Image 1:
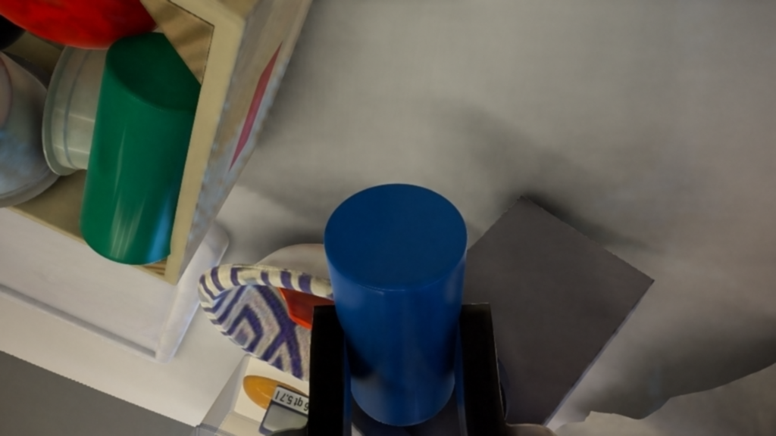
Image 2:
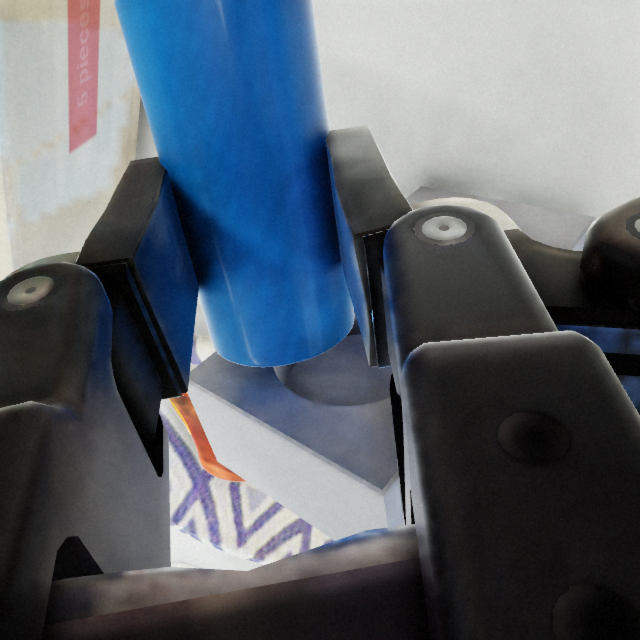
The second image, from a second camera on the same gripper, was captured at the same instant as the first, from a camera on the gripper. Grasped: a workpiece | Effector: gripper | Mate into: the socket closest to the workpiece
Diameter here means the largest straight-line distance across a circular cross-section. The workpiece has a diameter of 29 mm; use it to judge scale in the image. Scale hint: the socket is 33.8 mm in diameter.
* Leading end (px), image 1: x=401, y=375
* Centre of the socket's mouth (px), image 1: x=449, y=388
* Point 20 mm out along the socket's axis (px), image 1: x=452, y=363
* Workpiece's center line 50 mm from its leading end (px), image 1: x=396, y=262
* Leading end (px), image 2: x=283, y=327
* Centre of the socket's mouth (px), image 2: x=353, y=344
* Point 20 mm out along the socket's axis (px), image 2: x=340, y=262
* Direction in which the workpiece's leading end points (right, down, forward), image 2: [0.15, 0.86, 0.48]
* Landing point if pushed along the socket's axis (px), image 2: x=289, y=348
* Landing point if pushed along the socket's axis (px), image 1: x=402, y=382
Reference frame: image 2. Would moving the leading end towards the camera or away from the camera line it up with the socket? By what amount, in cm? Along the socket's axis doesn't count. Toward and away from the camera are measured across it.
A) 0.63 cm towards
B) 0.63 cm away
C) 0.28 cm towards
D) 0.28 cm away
C
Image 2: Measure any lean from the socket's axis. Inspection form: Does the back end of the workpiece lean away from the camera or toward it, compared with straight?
The back end leans 9° away from the camera.
